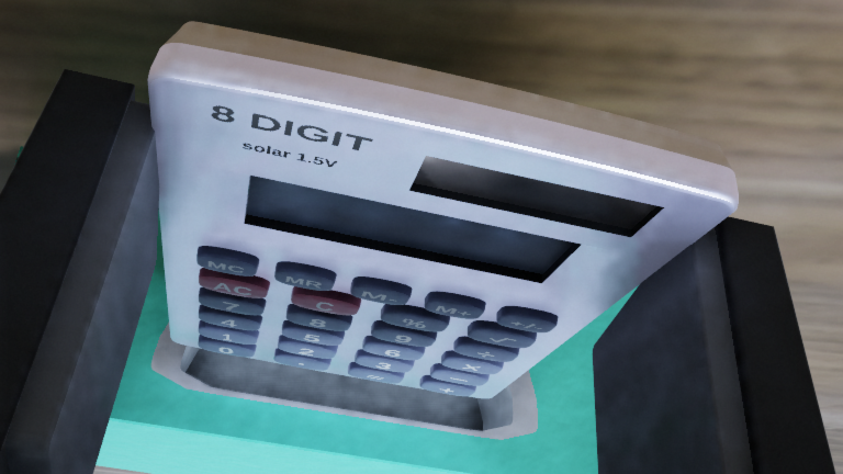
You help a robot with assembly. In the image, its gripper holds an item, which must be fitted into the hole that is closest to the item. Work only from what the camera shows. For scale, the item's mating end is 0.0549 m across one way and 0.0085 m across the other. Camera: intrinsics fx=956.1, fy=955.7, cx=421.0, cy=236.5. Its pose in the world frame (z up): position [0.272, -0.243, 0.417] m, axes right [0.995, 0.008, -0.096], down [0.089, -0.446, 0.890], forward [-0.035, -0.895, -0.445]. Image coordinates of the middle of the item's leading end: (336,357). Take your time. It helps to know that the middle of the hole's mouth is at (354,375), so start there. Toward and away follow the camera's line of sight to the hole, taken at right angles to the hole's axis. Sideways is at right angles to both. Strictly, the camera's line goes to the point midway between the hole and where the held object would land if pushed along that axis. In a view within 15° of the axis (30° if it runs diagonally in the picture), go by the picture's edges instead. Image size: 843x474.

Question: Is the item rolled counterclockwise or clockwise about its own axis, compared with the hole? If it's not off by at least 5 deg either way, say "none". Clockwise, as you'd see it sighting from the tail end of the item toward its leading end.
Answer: none
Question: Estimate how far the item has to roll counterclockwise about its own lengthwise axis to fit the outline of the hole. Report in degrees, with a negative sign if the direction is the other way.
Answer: +1
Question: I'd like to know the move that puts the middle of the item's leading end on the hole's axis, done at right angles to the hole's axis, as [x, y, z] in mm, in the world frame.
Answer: [4.0, -1.0, 1.3]
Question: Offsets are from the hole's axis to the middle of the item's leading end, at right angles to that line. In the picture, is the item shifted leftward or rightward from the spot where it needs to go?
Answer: It's shifted leftward.
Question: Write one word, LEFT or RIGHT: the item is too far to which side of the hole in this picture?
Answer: LEFT
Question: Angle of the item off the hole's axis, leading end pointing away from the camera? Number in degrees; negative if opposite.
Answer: +3
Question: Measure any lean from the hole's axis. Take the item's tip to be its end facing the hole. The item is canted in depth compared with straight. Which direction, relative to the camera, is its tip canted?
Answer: Away from the camera
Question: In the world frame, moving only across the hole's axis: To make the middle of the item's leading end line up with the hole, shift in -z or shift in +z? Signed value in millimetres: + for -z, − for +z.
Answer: -1.3
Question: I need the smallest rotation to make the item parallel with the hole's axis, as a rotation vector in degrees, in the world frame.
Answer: [-3, 1, -1]
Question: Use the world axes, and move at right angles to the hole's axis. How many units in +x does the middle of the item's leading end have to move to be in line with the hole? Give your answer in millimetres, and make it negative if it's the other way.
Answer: +4.0
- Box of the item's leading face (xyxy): [184, 325, 479, 399]
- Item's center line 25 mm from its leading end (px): (358,313)
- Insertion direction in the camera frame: [-0.24, 0.41, 0.88]
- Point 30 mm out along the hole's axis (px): (390,317)
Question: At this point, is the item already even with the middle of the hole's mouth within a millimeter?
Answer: No
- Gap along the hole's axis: 4.4 mm
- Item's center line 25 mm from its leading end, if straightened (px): (363,305)
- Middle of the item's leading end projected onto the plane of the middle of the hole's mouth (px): (331,364)
